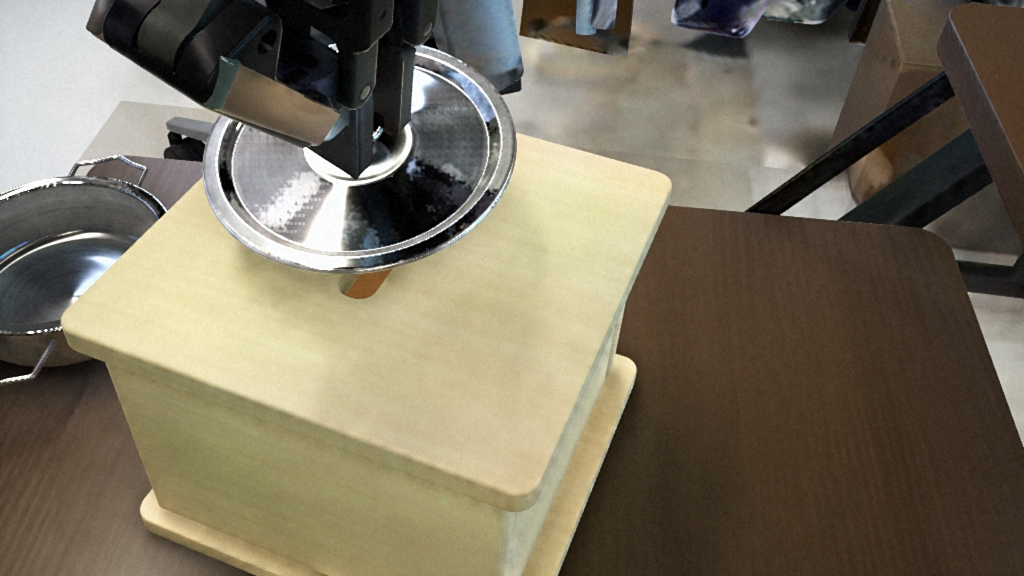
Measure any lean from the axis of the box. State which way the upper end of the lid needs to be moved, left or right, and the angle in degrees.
Right, 5 degrees
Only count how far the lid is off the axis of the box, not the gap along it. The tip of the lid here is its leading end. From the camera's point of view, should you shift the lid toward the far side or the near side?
The near side
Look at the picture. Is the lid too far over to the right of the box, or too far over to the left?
left
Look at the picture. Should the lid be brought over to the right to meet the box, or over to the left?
right
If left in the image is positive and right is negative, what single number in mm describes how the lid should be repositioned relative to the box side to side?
-9 mm
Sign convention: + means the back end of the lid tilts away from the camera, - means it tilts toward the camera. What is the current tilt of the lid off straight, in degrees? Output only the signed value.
-9
